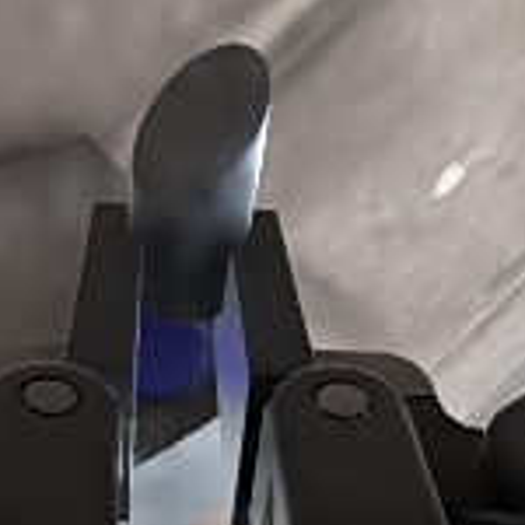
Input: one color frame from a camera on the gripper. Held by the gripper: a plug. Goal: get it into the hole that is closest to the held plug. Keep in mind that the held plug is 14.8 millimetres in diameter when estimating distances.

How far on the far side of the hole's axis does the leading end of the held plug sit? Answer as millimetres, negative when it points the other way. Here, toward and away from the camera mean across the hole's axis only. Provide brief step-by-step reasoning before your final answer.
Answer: Leading end at [181, 289], hole at [151, 350]
Gap along the axis ≈ 12.1 mm
Pushed straight in, it lands at [174, 343]
Its miss has a component of 9.7 px further from the camera
Scale that way ≈ 5.58 px/mm
Offset = 9.7 / 5.58 = 1.7 mm
=> +1.7
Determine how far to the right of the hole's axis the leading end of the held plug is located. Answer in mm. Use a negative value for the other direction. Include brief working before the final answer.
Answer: Leading end at [181, 289], hole at [151, 350]
Gap along the axis ≈ 12.1 mm
Pushed straight in, it lands at [174, 343]
Its miss has a component of 22.3 px to the right
Scale that way ≈ 7.17 px/mm
Offset = 22.3 / 7.17 = 3.1 mm
=> +3.1
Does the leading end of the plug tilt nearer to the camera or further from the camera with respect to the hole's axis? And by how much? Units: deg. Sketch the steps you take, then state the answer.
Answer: If it were straight, the plug would be seen about 40° from end-on
It's seen about 40° from end-on
Its rear end leans 40 - 40 = 0°
=> 0°
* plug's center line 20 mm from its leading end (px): [192, 181]
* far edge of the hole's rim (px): [156, 308]
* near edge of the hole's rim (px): [146, 395]
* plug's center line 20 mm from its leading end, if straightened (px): [194, 182]
